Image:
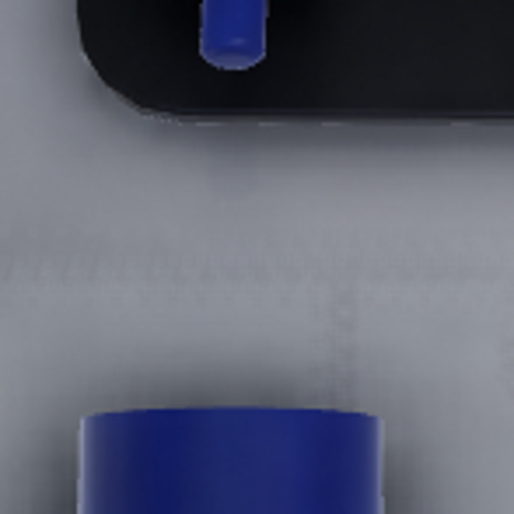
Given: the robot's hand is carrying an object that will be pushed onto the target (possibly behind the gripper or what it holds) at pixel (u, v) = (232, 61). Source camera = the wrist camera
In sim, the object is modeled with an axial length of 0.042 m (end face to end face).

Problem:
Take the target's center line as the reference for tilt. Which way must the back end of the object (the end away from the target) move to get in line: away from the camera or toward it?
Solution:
Toward it
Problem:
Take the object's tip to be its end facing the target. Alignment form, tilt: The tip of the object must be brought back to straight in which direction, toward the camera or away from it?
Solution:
The tip must be brought back 2° away from the camera.
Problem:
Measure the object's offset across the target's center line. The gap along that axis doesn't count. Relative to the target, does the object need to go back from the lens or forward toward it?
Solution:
Forward toward the lens, 3.3 mm.
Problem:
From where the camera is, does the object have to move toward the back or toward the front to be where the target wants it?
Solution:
front
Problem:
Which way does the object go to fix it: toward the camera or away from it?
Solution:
Toward the camera, 3.3 mm.
